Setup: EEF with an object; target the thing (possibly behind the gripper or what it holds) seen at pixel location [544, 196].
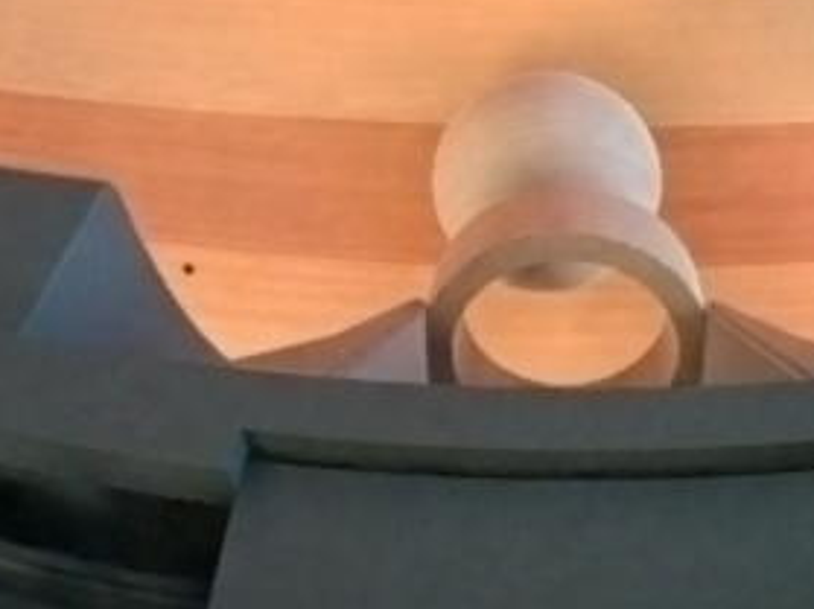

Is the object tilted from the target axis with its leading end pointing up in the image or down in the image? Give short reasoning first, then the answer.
Leading end at (565, 302)
10 mm back along its center line: (565, 336)
If it were straight, that would be at (565, 318)
The difference has a component of 19.1 px down in the image
At about 6.36 px/mm, that's 19.1 / 6.36 = 3.0 mm
Its rear end leans asin(3.0 / 10) = 17° that way, so its leading end points up in the image
=> Up
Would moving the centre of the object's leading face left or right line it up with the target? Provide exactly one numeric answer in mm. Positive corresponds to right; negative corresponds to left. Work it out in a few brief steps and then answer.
Leading end at (565, 302), target at (544, 196)
Gap along the axis ≈ 8.3 mm
Pushed straight on, it lands at (565, 291)
Its miss has a component of 21.4 px right
Scale that way ≈ 6.21 px/mm
Offset = 21.4 / 6.21 = 3.4 mm
=> -3.4
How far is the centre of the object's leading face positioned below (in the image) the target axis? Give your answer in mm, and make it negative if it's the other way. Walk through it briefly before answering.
Leading end at (565, 302), target at (544, 196)
Gap along the axis ≈ 8.3 mm
Pushed straight on, it lands at (565, 291)
Its miss has a component of 95.3 px down in the image
Scale that way ≈ 5.91 px/mm
Offset = 95.3 / 5.91 = 16.1 mm
=> 16.1
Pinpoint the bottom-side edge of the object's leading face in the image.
(564, 406)
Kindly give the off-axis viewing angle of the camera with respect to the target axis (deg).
8°
